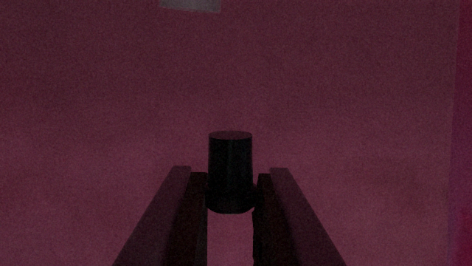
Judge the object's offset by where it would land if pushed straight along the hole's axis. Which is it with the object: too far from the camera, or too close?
Too close to the camera, 4 mm.
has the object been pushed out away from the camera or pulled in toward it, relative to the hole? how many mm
pulled in toward the camera, 4 mm
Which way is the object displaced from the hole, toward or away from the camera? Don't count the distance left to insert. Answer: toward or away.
toward
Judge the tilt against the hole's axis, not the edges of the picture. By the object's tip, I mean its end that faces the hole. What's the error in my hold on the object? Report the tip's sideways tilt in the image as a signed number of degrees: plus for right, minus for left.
-5°
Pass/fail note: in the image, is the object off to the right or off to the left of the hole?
Off to the right
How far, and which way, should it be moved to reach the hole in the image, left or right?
8 mm left
